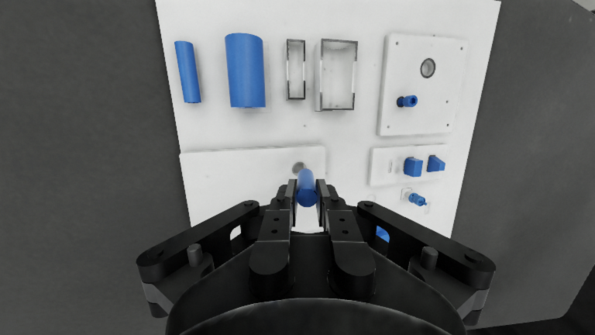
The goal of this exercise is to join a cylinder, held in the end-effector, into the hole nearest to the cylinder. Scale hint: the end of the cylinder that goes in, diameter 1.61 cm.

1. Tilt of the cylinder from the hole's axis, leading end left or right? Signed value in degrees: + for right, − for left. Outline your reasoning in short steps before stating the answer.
Leading end at [305, 176]
50 mm back along its center line: [306, 198]
If it were straight, that would be at [323, 195]
The difference has a component of 16.5 px left
At about 1.27 px/mm, that's 16.5 / 1.27 = 13.0 mm
Its tail end leans asin(13.0 / 50) = 15° that way, so its leading end points right
Final answer: 15
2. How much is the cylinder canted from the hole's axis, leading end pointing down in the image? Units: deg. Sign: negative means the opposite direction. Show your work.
Leading end at [305, 176]
50 mm back along its center line: [306, 198]
If it were straight, that would be at [323, 195]
The difference has a component of 2.2 px down in the image
At about 1.23 px/mm, that's 2.2 / 1.23 = 1.8 mm
Its tail end leans asin(1.8 / 50) = 2° that way, so its leading end points up in the image
Final answer: -2
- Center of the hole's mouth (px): [299, 169]
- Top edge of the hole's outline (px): [299, 161]
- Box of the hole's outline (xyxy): [292, 161, 306, 176]
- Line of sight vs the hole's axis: 21°
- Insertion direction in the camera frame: [-0.23, -0.25, 0.94]
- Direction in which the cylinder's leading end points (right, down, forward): [0.03, -0.29, 0.96]
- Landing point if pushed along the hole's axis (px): [299, 169]
